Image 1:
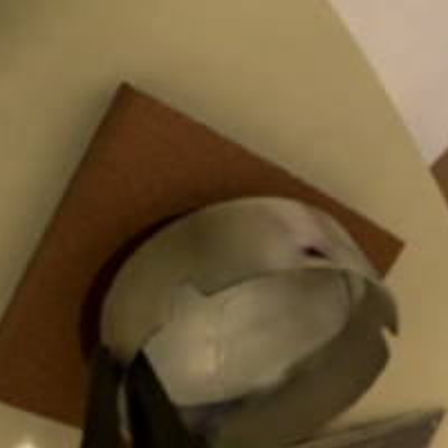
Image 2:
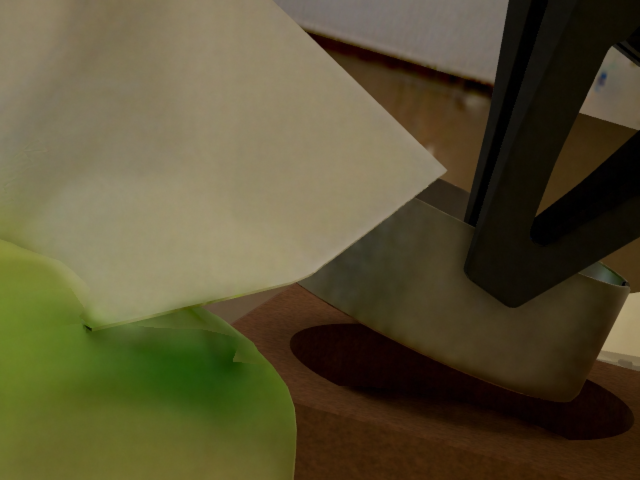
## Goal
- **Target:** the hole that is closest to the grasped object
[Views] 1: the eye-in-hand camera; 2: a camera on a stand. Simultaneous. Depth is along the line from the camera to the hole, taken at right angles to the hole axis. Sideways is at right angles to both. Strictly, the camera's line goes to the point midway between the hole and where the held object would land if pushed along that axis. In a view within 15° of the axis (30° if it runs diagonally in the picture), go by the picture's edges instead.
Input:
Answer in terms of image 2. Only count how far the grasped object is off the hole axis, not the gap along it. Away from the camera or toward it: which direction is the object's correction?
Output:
Toward the camera.
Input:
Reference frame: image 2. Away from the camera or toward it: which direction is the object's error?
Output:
Away from the camera.
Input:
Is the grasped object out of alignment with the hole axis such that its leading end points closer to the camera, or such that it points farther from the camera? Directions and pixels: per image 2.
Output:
closer
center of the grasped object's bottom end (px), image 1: (233, 307)
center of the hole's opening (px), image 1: (204, 326)
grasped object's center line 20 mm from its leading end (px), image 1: (253, 355)
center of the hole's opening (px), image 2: (461, 378)
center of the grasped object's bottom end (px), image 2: (417, 324)
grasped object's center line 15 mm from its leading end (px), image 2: (445, 267)
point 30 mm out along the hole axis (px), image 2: (490, 255)
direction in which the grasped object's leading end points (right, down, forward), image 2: [-0.43, 0.89, 0.13]
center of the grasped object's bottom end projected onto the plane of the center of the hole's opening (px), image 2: (408, 364)
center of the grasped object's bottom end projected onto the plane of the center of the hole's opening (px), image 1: (224, 293)
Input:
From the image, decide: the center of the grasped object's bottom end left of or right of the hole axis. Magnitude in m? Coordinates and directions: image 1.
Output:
0.011 m right
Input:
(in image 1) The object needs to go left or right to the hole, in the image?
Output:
Left
